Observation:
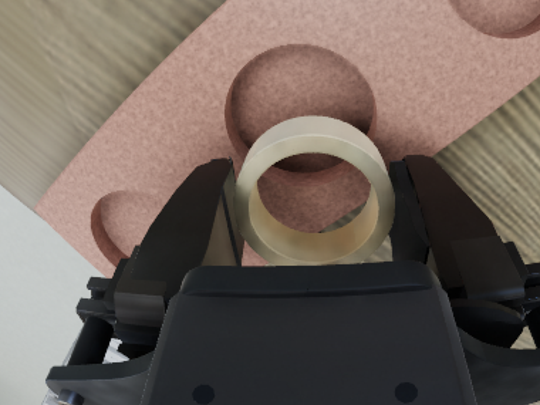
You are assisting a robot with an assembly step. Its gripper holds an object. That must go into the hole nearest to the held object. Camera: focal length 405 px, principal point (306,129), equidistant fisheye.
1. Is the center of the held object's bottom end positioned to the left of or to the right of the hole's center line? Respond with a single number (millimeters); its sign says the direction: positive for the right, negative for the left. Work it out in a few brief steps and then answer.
Leading end at (314,184), hole at (300,120)
Gap along the axis ≈ 11.7 mm
Pushed straight in, it lands at (314,165)
Its miss has a component of 17.3 px to the right
Scale that way ≈ 3.38 px/mm
Offset = 17.3 / 3.38 = 5.1 mm
=> +5.1
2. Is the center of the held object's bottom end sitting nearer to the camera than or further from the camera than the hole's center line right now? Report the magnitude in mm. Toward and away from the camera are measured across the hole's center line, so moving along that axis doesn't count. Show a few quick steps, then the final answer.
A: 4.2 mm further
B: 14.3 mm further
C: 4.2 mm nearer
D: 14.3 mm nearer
Leading end at (314,184), hole at (300,120)
Gap along the axis ≈ 11.7 mm
Pushed straight in, it lands at (314,165)
Its miss has a component of 44.0 px further from the camera
Scale that way ≈ 3.08 px/mm
Offset = 44.0 / 3.08 = 14.3 mm
=> B
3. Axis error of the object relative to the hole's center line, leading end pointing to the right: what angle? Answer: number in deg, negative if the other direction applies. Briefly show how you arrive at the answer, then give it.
Leading end at (314,184)
10 mm back along its center line: (314,202)
If it were straight, that would be at (313,204)
The difference has a component of 0.1 px to the right
At about 3.91 px/mm, that's 0.1 / 3.91 = 0.0 mm
Its rear end leans asin(0.0 / 10) = 0° that way
=> 0
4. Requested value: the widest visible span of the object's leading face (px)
144 px
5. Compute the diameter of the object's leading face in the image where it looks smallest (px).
128 px
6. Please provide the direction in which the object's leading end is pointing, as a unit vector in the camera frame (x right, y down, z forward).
[0.02, -0.33, 0.94]
